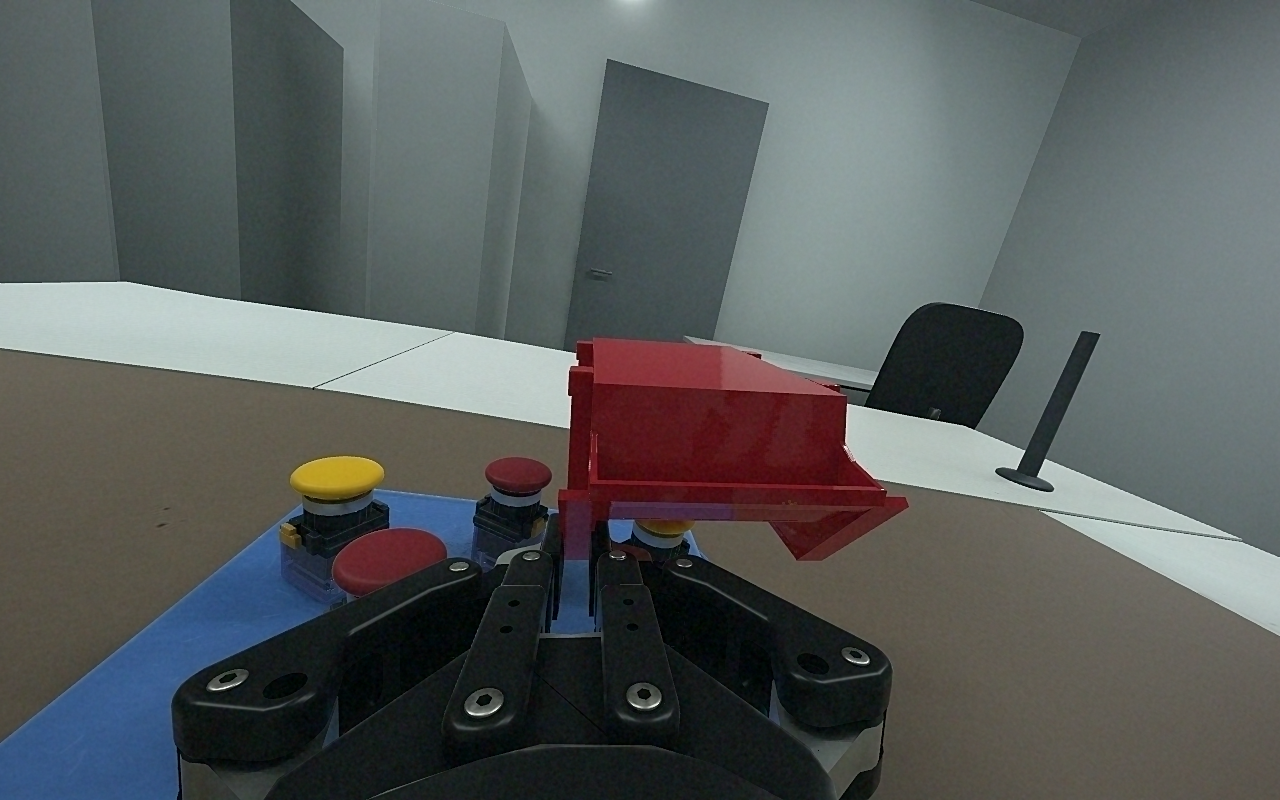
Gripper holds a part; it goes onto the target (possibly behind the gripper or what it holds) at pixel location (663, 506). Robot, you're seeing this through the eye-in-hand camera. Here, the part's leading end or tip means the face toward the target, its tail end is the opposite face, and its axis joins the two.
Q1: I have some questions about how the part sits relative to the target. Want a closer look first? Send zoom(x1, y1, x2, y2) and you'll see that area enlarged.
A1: zoom(540, 240, 920, 620)
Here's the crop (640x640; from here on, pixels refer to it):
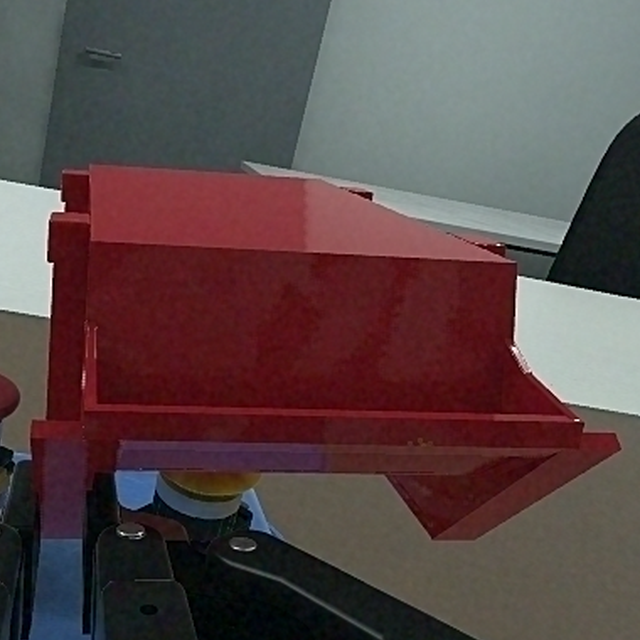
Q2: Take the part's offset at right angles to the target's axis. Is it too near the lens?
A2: Yes
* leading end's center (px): (216, 415)
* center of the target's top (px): (208, 448)
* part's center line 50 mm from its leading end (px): (230, 272)
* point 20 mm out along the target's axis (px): (220, 395)
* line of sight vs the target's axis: 62.7°
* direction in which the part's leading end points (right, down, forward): [-0.08, 0.97, 0.24]
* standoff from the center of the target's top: 14 mm
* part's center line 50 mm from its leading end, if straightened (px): (248, 275)
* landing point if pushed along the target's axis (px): (208, 451)
